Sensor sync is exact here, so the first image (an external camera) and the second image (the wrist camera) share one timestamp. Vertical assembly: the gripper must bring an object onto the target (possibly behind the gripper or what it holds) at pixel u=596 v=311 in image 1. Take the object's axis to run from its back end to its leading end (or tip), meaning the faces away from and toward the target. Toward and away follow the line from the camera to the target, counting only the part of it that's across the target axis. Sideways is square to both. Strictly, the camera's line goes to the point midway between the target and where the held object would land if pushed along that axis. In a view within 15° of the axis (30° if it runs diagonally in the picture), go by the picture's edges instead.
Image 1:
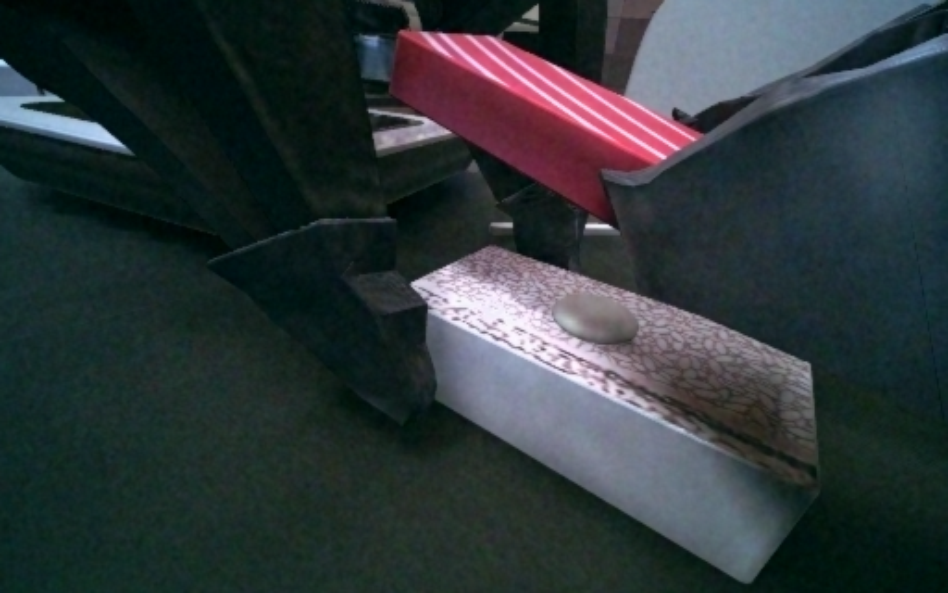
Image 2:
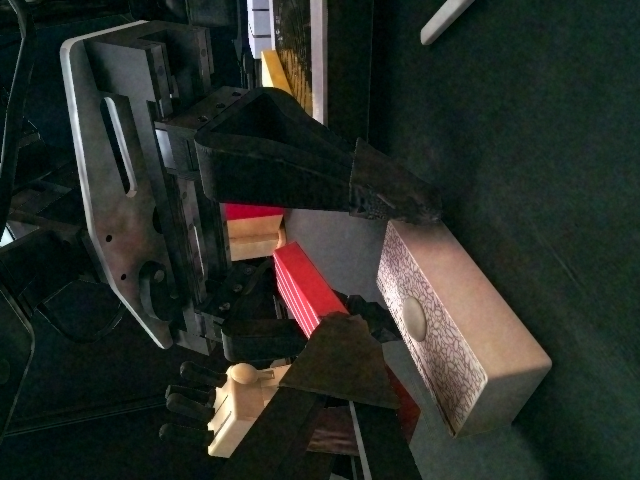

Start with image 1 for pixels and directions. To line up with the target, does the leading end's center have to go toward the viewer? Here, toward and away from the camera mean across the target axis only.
no
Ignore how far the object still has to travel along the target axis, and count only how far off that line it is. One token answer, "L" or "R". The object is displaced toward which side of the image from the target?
L
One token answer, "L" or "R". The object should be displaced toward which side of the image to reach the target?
R
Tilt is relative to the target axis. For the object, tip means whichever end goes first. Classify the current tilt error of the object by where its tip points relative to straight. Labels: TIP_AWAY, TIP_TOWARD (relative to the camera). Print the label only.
TIP_AWAY
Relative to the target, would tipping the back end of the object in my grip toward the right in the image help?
No
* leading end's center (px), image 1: [610, 187]
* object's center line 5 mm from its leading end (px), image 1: [626, 157]
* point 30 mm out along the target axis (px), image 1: [642, 141]
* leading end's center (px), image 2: [345, 330]
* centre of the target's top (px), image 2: [411, 319]
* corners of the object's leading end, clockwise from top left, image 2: [294, 239], [423, 410], [409, 445], [298, 281]
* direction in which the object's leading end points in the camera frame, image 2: [0.87, -0.34, 0.35]
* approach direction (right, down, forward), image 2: [0.97, -0.13, 0.21]
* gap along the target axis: 23.0 mm
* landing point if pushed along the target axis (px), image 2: [407, 319]
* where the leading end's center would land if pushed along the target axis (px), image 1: [579, 312]
